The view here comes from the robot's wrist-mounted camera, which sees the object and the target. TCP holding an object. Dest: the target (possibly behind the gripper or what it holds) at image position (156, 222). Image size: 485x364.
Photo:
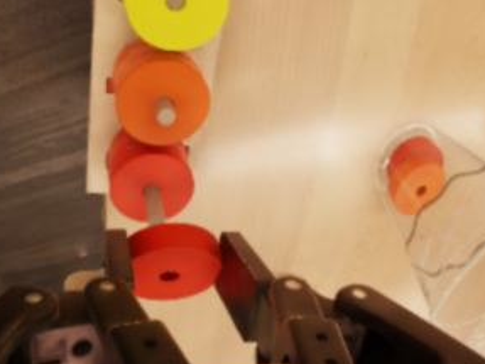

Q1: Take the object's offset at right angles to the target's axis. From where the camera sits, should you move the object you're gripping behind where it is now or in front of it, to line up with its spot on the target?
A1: Behind
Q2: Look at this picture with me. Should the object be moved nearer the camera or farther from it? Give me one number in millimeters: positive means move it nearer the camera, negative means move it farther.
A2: -2.8 mm
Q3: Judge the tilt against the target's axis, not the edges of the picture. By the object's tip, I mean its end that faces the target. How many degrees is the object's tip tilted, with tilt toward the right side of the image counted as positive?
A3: 3°
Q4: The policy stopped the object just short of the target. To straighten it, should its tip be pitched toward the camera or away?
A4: Its tip should be pitched away from the camera.
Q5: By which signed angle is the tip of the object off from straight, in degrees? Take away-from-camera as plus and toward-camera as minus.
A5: -13°
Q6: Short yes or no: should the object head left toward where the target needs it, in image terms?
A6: Yes
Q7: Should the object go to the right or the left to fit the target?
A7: It should go to the left.
